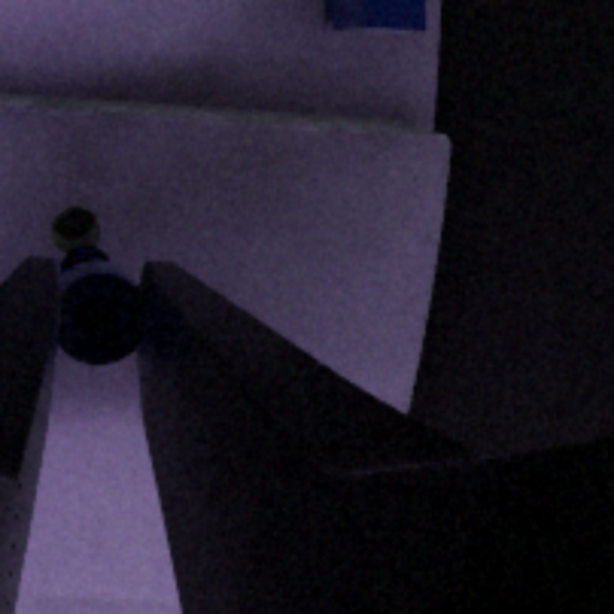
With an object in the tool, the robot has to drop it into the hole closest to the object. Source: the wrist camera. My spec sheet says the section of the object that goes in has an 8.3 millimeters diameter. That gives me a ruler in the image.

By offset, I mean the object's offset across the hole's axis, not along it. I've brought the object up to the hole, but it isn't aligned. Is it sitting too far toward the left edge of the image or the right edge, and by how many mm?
The right edge, 1.0 mm
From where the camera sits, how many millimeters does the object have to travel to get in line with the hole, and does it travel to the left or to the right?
1.0 mm, to the left
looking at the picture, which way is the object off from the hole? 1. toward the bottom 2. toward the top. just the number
1
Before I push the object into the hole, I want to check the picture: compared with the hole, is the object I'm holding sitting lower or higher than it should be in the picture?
lower
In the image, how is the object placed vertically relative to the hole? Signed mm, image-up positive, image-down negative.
-2.6 mm
